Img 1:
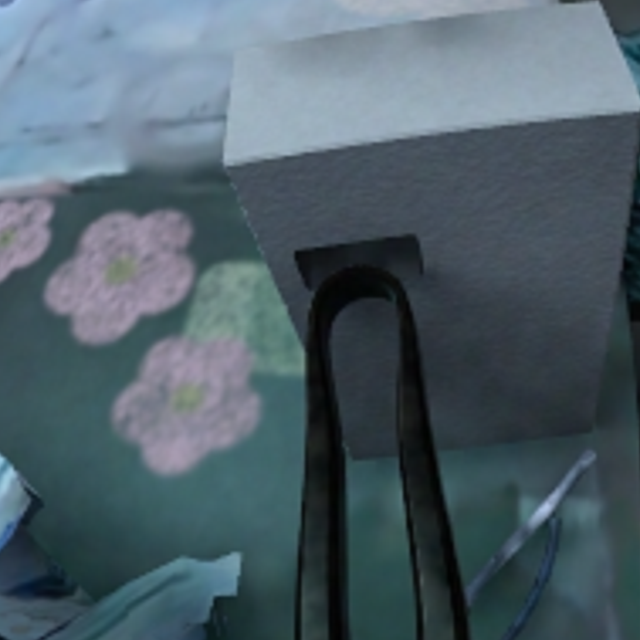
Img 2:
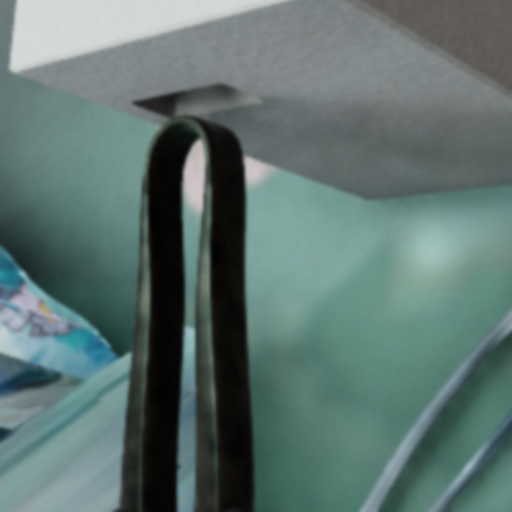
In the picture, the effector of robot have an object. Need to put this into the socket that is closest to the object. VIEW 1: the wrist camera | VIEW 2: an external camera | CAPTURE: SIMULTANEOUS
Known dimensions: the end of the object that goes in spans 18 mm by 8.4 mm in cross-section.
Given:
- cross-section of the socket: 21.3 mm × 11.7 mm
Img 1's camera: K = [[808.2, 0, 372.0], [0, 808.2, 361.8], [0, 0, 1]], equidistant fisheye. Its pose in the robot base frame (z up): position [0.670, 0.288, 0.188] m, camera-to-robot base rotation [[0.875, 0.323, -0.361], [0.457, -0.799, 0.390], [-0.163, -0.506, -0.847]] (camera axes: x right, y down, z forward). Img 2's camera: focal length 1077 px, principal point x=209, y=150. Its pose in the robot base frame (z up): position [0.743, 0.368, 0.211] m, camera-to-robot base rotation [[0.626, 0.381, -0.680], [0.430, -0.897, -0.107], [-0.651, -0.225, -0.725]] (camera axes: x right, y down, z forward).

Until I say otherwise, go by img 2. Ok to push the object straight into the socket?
No. Turn the object 4 degrees clockwise, as seen from its rear end. Then guide it straight in.
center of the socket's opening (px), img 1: x=359, y=263
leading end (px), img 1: x=359, y=277
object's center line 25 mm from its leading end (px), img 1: x=368, y=411
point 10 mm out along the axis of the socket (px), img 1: x=362, y=311
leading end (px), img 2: x=194, y=119
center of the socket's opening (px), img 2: x=196, y=102
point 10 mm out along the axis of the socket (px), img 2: x=192, y=158
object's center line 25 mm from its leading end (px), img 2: x=191, y=266
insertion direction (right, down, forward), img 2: [0.05, -0.97, 0.25]
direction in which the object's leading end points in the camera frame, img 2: [0.02, -0.97, 0.22]
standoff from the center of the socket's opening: 3 mm
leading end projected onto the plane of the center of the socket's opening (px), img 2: x=195, y=102
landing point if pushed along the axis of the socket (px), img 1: x=358, y=263
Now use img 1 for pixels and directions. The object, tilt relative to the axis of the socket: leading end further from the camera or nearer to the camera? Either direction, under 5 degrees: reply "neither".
neither
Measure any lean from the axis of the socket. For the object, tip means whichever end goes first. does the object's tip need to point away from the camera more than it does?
yes
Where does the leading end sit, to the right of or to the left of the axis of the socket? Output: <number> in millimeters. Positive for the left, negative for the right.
0
